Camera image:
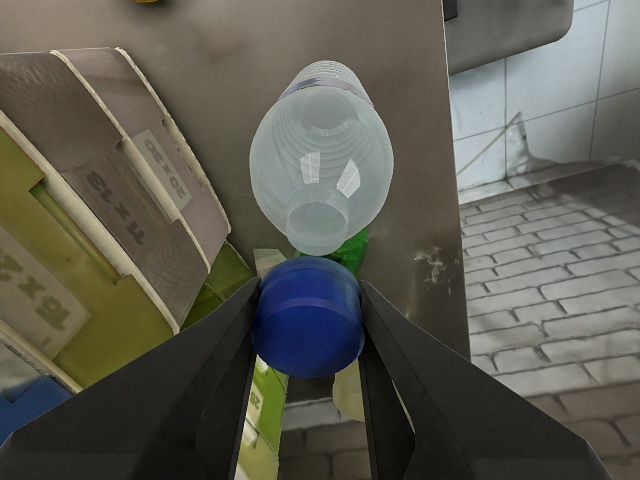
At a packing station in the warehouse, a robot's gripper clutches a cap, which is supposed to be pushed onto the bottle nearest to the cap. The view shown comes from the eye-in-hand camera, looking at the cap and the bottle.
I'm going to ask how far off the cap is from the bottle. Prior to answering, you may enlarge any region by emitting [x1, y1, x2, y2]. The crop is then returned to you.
[190, 170, 460, 440]
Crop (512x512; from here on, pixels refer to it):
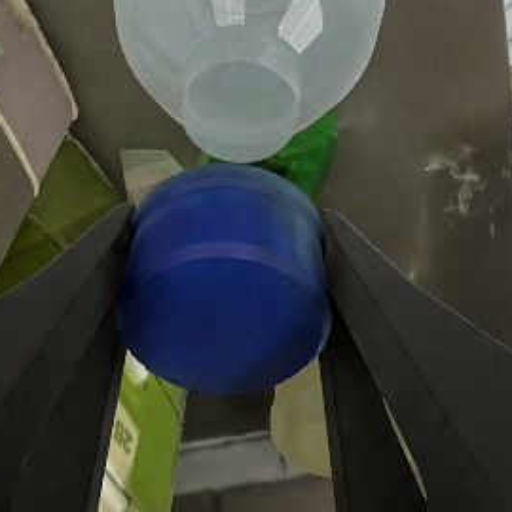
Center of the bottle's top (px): [239, 114]
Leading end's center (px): [227, 244]
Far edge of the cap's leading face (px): [222, 313]
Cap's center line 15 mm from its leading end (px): [224, 306]
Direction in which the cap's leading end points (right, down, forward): [0.01, -0.51, 0.86]
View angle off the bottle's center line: 31°
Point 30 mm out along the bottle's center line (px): [233, 201]
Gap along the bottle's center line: 33.2 mm
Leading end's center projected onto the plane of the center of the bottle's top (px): [235, 143]
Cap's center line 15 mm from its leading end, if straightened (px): [222, 309]
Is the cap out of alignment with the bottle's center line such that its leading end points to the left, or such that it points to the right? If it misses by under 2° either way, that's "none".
none
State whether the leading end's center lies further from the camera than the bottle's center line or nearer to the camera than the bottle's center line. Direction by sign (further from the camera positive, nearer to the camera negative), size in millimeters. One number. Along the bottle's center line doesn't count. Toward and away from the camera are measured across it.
7.6
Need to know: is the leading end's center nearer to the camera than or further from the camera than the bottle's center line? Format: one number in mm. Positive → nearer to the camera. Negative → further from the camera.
-7.6
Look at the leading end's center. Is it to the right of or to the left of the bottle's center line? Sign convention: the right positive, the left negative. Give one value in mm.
-0.4
